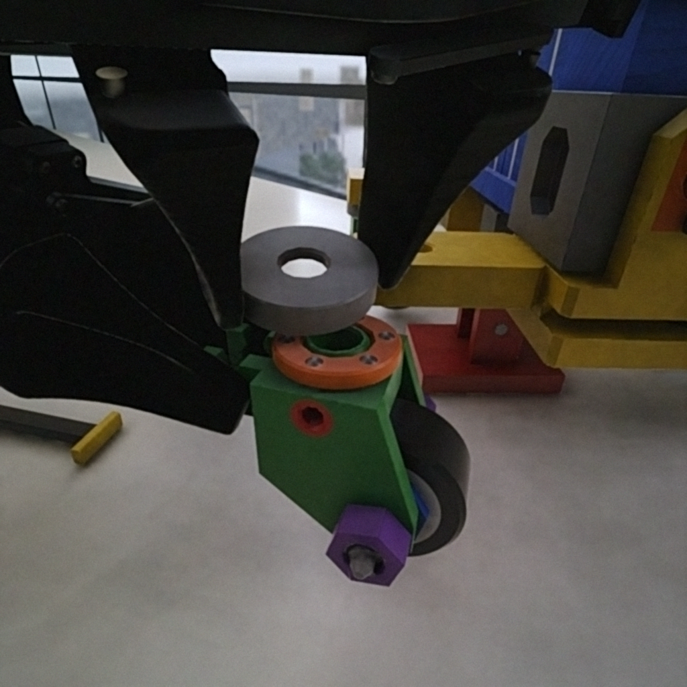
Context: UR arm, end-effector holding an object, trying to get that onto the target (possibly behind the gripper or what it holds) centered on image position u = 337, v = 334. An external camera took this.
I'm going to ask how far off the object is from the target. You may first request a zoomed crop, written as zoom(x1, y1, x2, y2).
zoom(190, 150, 480, 440)
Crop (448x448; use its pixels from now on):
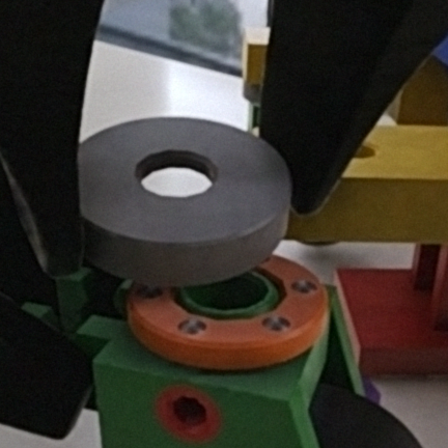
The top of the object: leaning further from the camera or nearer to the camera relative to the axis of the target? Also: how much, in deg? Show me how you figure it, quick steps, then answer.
Leading end at (176, 214)
10 mm back along its center line: (176, 174)
If it were straight, that would be at (175, 168)
The difference has a component of 3.9 px nearer to the camera
At about 1.67 px/mm, that's 3.9 / 1.67 = 2.3 mm
Its top leans asin(2.3 / 10) = 13° that way, so its leading end points further from the camera
Answer: Nearer, 13 degrees
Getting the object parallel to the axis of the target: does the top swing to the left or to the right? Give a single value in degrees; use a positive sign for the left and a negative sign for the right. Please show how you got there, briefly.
Leading end at (176, 214)
10 mm back along its center line: (176, 174)
If it were straight, that would be at (175, 168)
The difference has a component of 1.2 px to the right
At about 4.93 px/mm, that's 1.2 / 4.93 = 0.2 mm
Its top leans asin(0.2 / 10) = 1° that way, so its leading end points to the left
Answer: 1
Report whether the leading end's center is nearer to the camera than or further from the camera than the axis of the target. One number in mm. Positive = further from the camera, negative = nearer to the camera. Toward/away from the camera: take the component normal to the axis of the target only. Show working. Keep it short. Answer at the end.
Leading end at (176, 214), target at (227, 285)
Gap along the axis ≈ 8.7 mm
Pushed straight on, it lands at (177, 251)
Its miss has a component of 34.2 px further from the camera
Scale that way ≈ 2.19 px/mm
Offset = 34.2 / 2.19 = 15.6 mm
Answer: 15.6
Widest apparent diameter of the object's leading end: 223 px
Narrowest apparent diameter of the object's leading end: 133 px
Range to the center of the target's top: 14.2 cm
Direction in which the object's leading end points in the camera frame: [-0.06, 0.73, 0.68]
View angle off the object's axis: 54 degrees
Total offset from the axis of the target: 18.8 mm
